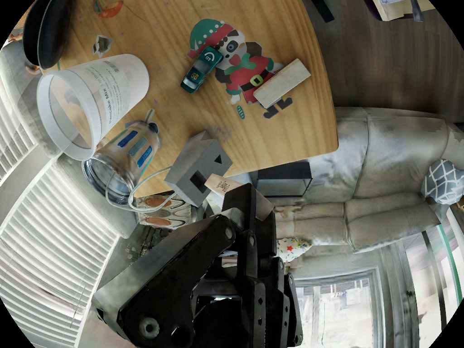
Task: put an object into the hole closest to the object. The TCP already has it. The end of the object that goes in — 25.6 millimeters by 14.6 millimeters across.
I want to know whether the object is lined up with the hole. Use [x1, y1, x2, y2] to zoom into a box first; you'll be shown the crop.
[170, 110, 320, 260]
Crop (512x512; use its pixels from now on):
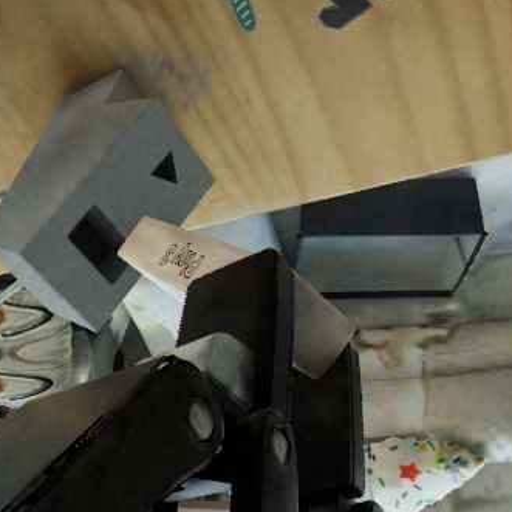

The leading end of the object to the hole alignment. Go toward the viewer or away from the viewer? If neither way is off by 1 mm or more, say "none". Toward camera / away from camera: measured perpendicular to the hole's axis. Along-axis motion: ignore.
none

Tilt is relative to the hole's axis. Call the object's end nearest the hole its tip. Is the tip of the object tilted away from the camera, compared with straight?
Yes

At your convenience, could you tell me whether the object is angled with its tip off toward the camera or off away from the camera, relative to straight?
Away

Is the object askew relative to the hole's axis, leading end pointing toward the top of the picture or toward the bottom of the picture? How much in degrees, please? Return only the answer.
6° up

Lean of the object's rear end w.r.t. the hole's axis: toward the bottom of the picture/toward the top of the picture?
down

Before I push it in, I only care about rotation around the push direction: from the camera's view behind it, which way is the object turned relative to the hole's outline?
Counterclockwise

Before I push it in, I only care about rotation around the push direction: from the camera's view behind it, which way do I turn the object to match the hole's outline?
Clockwise

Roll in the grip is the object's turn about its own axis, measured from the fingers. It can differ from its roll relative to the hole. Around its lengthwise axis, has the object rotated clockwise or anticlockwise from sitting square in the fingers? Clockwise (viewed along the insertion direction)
anticlockwise

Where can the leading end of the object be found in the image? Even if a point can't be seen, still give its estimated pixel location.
[160, 257]

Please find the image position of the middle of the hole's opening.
[103, 245]

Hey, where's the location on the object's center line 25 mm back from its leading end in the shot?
[195, 274]

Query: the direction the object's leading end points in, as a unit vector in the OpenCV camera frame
[-0.46, -0.13, 0.88]

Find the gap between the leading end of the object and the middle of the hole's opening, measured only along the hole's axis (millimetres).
33.8

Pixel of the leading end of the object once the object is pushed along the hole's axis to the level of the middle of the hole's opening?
[103, 245]

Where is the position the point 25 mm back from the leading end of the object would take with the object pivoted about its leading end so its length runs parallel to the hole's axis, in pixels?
[213, 269]
